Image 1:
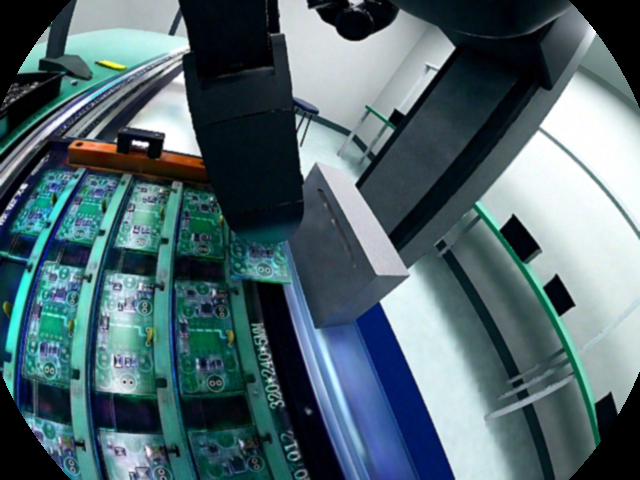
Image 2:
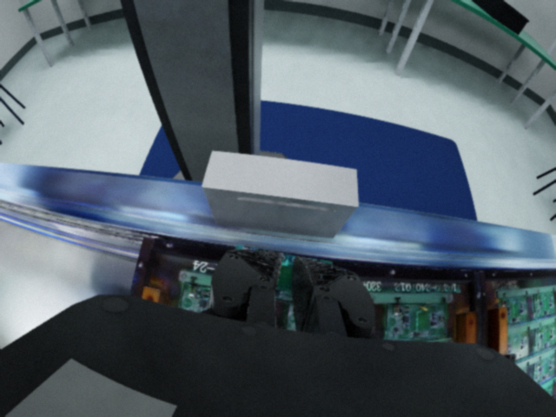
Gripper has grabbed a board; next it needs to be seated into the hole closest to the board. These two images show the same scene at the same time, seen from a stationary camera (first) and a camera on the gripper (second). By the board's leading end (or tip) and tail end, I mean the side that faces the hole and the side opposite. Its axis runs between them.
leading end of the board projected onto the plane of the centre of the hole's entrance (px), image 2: (288, 213)
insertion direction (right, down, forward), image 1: [0.82, 0.11, 0.56]
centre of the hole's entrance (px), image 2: (287, 204)
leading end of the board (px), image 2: (284, 253)
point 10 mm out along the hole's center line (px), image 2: (286, 217)

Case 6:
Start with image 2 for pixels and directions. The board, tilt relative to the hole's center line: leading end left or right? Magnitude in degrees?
right, 4°
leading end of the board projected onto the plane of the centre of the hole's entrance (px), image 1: (324, 239)

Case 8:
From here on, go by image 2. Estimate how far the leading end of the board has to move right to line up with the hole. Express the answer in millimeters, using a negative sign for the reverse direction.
-1.4

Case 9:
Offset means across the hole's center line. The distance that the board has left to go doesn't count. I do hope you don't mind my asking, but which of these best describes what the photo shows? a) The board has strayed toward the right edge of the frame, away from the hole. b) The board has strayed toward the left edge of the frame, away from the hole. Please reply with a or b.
a
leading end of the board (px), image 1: (282, 233)
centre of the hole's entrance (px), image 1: (335, 221)
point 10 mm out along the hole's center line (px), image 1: (322, 218)

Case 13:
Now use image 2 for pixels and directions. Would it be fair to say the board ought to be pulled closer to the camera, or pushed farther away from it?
pulled
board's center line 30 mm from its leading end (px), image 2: (276, 297)

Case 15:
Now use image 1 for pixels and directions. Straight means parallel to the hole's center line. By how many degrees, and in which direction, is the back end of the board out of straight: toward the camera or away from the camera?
2°, away from the camera

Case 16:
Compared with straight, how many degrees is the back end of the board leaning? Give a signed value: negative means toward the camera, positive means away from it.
+2°
